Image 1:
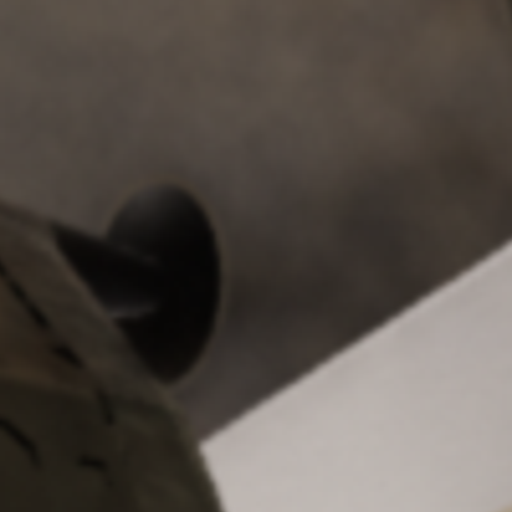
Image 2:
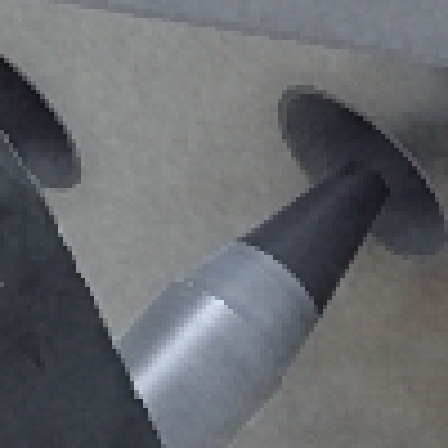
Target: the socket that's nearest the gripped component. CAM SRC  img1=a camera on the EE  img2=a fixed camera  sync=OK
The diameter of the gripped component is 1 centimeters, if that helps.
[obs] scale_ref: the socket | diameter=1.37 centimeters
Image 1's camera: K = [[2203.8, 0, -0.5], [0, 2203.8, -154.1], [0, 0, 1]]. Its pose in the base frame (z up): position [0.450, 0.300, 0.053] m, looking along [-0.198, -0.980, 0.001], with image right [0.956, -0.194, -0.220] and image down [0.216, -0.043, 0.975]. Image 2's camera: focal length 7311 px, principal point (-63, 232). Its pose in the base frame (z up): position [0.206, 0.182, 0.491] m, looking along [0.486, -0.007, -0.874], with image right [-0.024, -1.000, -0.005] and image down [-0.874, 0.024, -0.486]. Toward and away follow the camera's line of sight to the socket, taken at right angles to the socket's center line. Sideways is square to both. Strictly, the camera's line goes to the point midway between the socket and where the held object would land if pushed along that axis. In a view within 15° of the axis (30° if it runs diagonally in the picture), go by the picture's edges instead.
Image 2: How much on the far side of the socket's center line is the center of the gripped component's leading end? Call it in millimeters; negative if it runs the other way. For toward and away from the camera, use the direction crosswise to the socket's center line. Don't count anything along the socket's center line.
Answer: -0.3
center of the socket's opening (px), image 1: (155, 285)
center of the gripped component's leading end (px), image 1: (148, 285)
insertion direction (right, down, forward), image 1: [0.82, 0.19, 0.53]
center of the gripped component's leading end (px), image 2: (368, 180)
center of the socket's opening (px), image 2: (365, 175)
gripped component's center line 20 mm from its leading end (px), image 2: (172, 393)
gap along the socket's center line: 0.2 mm
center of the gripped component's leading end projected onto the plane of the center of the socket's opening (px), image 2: (370, 178)
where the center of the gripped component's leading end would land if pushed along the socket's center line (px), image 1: (151, 285)
